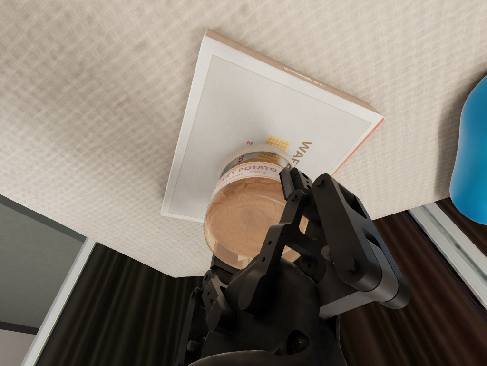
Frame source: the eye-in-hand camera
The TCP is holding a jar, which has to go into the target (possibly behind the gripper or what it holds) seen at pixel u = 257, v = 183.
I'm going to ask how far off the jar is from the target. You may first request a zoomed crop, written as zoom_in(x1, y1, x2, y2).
zoom_in(180, 130, 340, 290)
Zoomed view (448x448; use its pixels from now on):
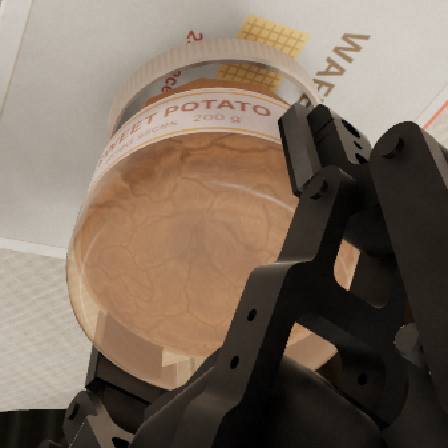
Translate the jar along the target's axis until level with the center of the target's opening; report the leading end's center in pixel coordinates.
[214, 148]
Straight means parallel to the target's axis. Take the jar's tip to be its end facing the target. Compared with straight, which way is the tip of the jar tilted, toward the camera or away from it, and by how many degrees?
Away from the camera, 15°
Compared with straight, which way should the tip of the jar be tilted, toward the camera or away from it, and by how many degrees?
Toward the camera, 15°
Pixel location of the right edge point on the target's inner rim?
[322, 134]
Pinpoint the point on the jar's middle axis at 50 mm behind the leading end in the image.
[213, 270]
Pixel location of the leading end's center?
[218, 176]
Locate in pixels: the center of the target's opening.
[217, 148]
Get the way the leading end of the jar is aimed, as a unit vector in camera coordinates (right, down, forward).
[0.09, -0.50, 0.86]
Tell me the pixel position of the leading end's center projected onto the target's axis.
[221, 175]
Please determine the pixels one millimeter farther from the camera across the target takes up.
1.9
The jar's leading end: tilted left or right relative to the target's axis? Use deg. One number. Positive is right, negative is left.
6
